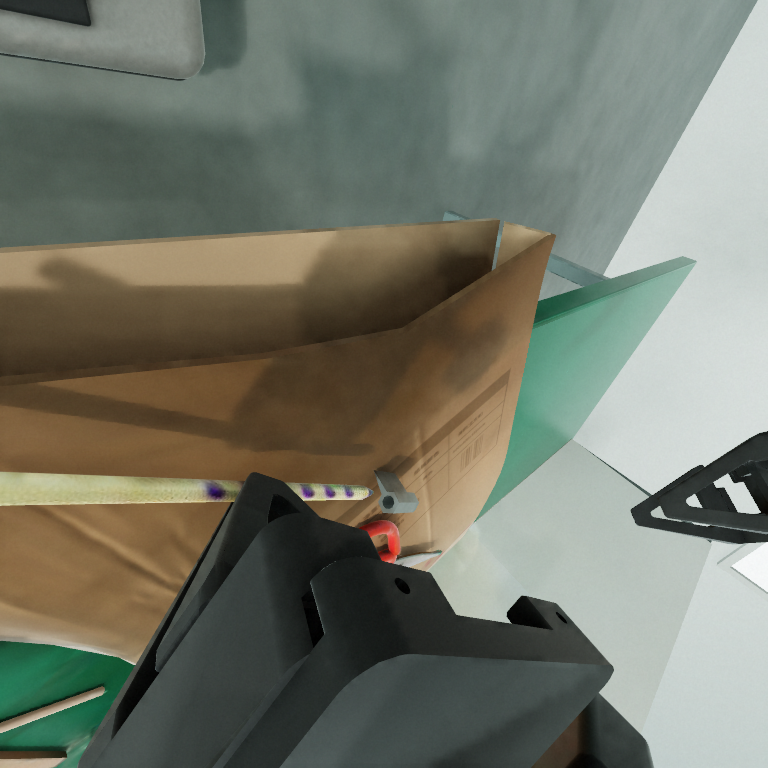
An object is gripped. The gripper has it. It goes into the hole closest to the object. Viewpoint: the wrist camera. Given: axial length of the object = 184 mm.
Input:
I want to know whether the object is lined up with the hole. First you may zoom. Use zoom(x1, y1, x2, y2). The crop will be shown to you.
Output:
zoom(310, 470, 410, 570)
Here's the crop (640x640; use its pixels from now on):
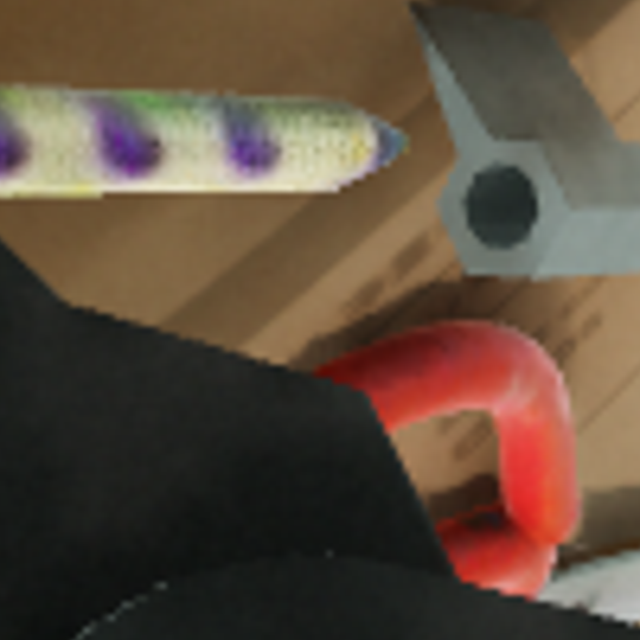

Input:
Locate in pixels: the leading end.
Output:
(401, 144)

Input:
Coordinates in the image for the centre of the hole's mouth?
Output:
(501, 206)

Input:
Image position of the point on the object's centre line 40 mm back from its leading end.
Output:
(109, 141)

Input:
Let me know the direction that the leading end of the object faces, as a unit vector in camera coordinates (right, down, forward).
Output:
[0.51, 0.24, 0.83]

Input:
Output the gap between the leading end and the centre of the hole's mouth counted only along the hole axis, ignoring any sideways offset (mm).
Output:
28.3 mm

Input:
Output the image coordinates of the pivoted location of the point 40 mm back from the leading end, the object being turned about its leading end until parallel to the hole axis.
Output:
(135, 132)

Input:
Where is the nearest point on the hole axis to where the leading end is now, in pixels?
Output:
(355, 206)

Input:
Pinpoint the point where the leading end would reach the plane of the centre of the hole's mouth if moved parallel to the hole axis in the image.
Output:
(543, 150)

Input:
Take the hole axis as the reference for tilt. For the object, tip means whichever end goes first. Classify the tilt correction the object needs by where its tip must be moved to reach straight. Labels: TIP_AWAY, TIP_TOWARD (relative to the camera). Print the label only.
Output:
TIP_AWAY

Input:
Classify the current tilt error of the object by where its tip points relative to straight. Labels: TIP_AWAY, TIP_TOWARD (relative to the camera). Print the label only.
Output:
TIP_TOWARD

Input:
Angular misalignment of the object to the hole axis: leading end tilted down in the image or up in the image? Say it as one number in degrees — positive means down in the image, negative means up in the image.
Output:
-1

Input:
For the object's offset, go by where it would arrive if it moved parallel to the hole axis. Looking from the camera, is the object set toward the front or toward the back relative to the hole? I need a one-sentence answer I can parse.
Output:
It is set toward the front.

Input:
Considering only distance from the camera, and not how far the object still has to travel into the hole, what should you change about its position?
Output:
Move it farther from the camera
